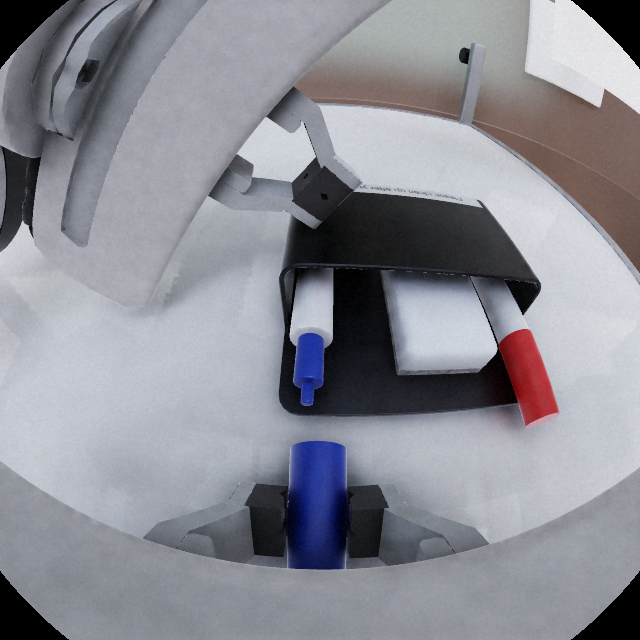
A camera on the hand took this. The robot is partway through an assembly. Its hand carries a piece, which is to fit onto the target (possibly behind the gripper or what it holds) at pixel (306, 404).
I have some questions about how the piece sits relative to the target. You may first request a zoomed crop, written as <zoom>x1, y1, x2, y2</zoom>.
<zoom>210, 370, 410, 570</zoom>
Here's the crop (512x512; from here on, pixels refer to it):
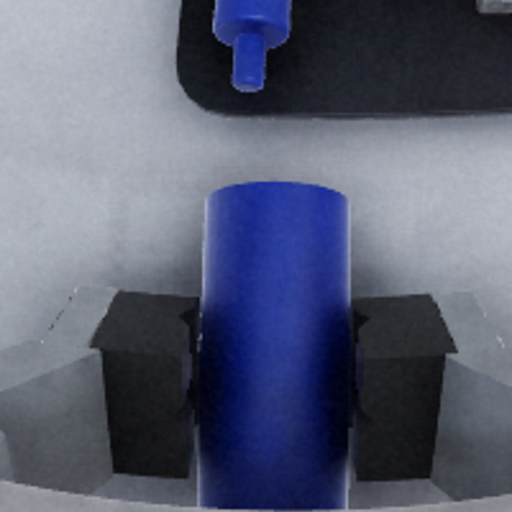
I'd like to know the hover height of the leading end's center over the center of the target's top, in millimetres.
16.1 mm
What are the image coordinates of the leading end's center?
(277, 205)
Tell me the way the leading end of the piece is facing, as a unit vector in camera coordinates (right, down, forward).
[0.01, -0.70, 0.71]
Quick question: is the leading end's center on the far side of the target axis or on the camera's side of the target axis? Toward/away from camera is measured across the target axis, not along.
Far side
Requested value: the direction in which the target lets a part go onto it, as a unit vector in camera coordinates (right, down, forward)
[0.02, -0.79, 0.62]
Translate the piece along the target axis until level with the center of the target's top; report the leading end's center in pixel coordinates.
(280, 94)
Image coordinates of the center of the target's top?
(247, 88)
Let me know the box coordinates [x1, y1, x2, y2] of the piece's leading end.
[205, 181, 349, 226]
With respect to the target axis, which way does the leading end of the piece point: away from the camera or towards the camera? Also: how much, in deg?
Away, 7°
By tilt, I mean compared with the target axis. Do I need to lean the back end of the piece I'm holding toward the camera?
No.
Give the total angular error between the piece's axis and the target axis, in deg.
7°
